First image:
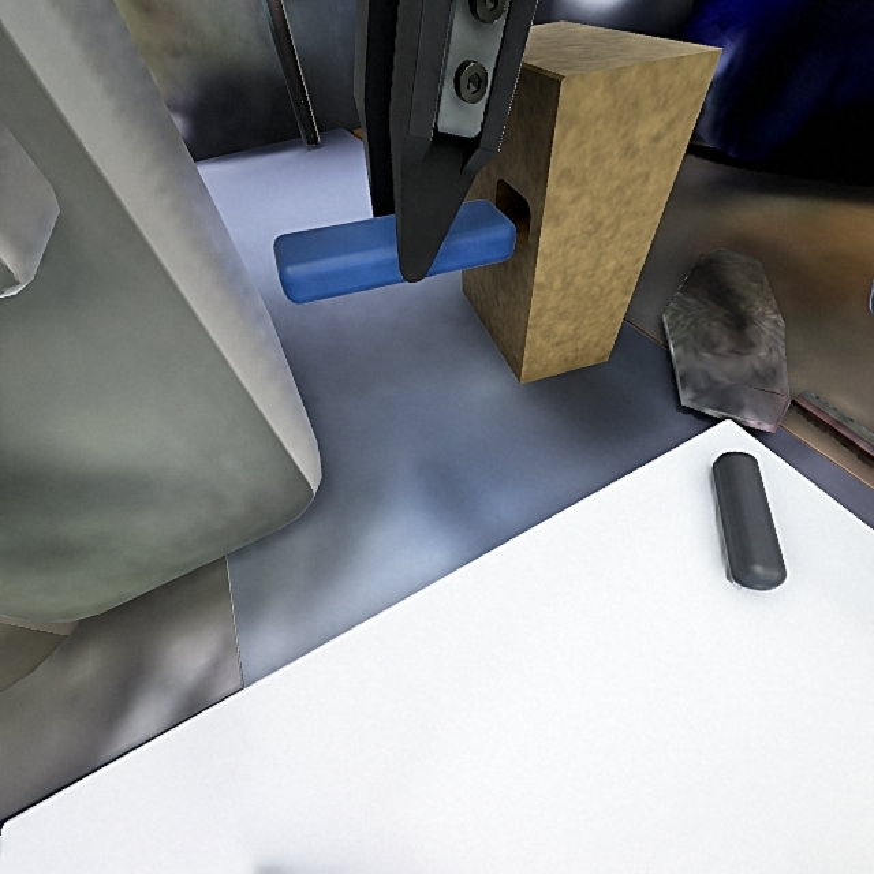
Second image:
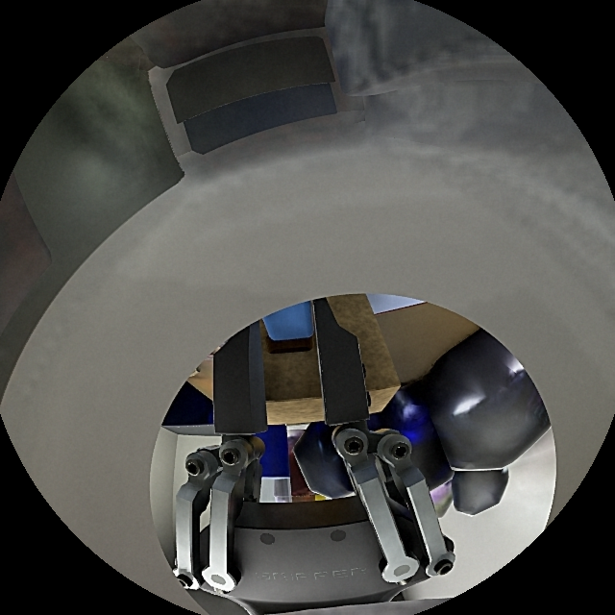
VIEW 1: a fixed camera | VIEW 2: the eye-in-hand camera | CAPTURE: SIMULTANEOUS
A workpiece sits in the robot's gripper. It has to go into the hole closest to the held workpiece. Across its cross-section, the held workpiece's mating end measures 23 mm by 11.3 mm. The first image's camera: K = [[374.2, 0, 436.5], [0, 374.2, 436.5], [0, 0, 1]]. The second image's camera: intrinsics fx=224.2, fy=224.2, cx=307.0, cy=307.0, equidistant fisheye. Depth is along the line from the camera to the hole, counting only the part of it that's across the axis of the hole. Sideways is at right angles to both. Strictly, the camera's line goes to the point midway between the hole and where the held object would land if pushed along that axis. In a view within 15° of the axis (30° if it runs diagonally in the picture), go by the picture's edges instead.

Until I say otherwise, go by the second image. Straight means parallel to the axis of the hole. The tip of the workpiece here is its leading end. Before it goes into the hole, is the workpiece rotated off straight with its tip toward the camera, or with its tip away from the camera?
It's rotated with its tip away from the camera.
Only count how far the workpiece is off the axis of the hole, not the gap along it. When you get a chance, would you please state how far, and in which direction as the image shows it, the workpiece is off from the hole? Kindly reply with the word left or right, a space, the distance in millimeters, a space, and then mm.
right 2.2 mm
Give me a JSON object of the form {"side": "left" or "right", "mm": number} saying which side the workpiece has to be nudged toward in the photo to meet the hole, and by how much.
{"side": "left", "mm": 2.2}
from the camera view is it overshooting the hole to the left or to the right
to the right
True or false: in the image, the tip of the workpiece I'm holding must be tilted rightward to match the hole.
False
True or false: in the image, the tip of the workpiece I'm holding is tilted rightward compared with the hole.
True
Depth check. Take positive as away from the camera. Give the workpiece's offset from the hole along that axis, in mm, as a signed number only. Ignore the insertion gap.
+4.4
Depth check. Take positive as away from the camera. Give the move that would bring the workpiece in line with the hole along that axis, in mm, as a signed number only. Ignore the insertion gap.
-4.4
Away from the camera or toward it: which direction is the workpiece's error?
Away from the camera.
